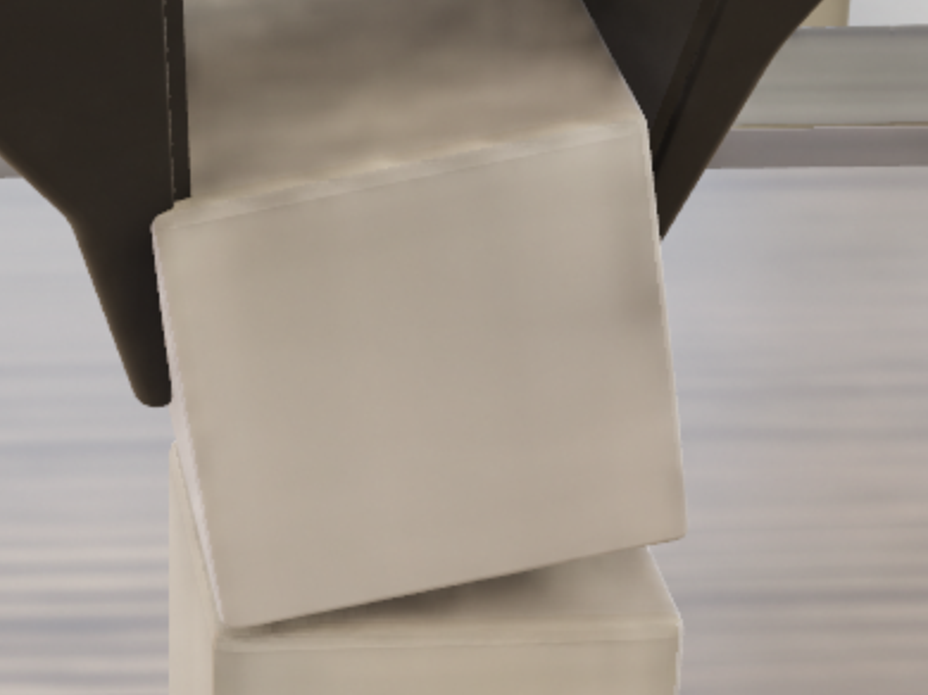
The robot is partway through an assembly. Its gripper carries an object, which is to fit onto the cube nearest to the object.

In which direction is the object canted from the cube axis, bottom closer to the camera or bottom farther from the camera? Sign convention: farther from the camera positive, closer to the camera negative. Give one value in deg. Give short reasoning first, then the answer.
If it were straight, the object would be seen about 64° from end-on
It's seen about 59° from end-on
Its top leans 64 - 59 = 5° closer to the camera, so its bottom points farther from the camera
So: 5
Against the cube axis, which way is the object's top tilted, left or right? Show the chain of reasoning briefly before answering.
Bottom at (419, 469)
20 mm back along its center line: (380, 189)
If it were straight, that would be at (430, 176)
The difference has a component of 49.3 px left
At about 16.39 px/mm, that's 49.3 / 16.39 = 3.0 mm
Its top leans asin(3.0 / 20) = 9° that way, so its bottom points right
So: Left
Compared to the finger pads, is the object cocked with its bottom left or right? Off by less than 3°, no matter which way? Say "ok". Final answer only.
ok
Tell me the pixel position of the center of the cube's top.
(417, 520)
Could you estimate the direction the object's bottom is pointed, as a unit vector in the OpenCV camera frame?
[0.14, 0.84, 0.52]
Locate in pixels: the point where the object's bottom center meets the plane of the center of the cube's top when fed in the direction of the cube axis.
(416, 523)
